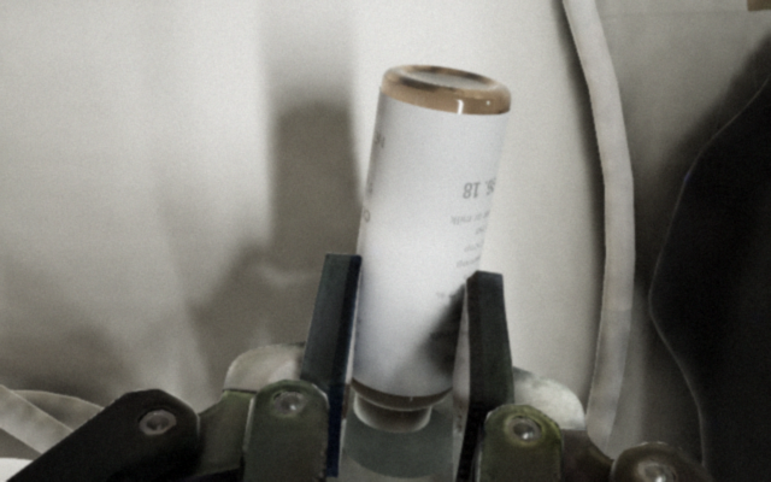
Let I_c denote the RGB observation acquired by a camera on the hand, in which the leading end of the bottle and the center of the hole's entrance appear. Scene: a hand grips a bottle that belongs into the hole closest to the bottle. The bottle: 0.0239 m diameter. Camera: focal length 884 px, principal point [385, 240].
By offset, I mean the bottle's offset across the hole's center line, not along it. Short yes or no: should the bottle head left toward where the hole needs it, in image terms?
No
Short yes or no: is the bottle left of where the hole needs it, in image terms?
Yes
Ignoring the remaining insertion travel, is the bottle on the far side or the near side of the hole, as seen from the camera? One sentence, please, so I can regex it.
It is on the far side.
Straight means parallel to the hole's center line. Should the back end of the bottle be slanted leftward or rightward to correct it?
It should be slanted leftward.
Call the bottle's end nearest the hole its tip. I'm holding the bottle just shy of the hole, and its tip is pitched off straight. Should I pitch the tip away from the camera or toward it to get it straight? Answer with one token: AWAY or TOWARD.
AWAY
